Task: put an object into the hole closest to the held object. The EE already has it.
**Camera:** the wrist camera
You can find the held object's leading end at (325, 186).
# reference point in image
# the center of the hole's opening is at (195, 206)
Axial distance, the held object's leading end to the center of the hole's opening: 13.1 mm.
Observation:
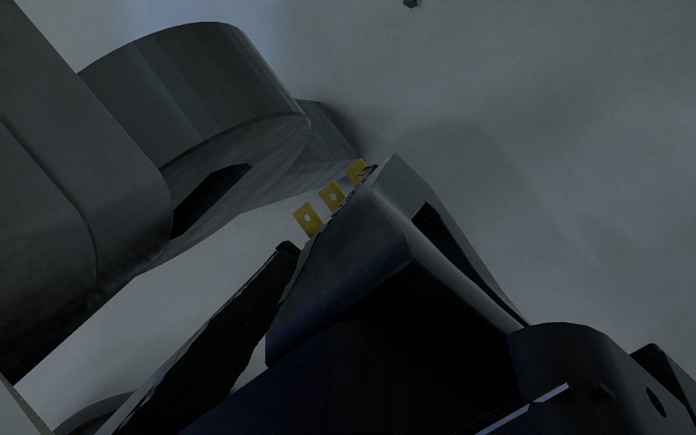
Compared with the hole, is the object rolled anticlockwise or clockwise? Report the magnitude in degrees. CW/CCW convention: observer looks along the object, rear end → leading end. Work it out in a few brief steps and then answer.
Across its leading end, its midline runs from (292, 213) to (360, 158)
Matched to the hole, that would run from (293, 213) to (360, 158)
So it's rolled about 2° clockwise
Final answer: 2° clockwise

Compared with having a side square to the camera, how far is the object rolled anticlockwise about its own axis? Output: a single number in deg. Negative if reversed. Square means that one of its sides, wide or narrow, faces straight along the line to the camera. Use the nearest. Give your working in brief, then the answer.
Across its leading end, its midline runs from (292, 213) to (360, 158)
Square to the camera, that would run from (287, 214) to (364, 158)
So it's rolled about 22° anticlockwise
Final answer: 22

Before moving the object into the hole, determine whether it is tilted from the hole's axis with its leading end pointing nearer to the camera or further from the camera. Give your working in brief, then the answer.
If it were straight, the object would be seen about 79° from end-on
It's seen about 83° from end-on
Its rear end leans 83 - 79 = 4° further from the camera, so its leading end points nearer to the camera
Final answer: Nearer

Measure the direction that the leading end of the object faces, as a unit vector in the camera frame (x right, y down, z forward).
[-0.59, -0.80, 0.06]

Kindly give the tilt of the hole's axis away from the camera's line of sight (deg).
74

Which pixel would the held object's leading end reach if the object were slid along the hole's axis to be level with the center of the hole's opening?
(291, 140)
